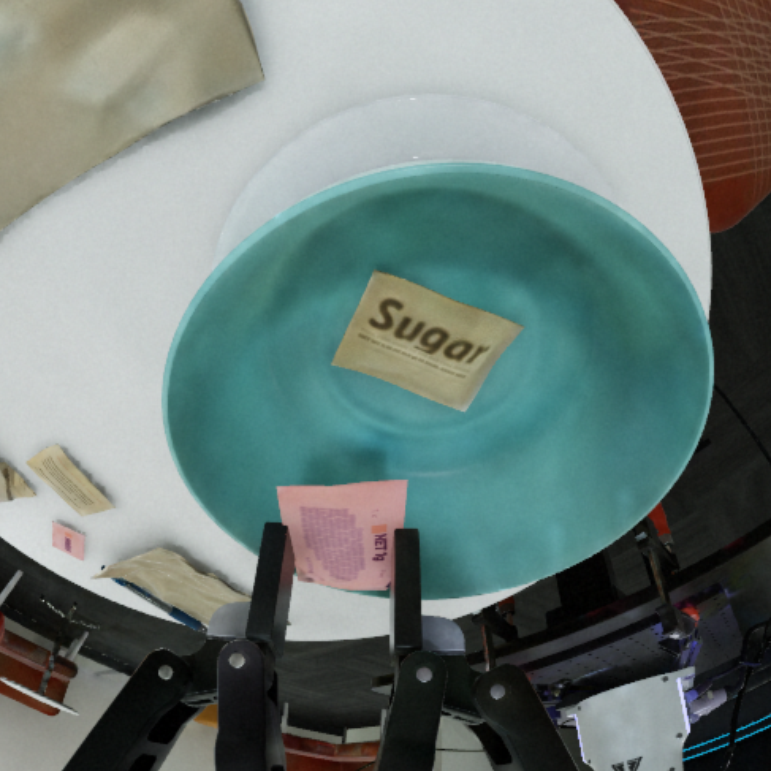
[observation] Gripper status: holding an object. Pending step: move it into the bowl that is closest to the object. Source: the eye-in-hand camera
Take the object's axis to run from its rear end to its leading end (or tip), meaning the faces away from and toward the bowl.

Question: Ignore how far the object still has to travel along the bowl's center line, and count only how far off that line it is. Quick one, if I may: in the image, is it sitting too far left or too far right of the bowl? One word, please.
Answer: left
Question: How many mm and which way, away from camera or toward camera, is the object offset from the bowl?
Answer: 15.7 mm away from the camera.
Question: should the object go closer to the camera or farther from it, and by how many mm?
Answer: closer to the camera, 15.7 mm
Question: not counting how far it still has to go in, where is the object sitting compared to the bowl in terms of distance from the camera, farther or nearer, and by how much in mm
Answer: farther, 15.7 mm
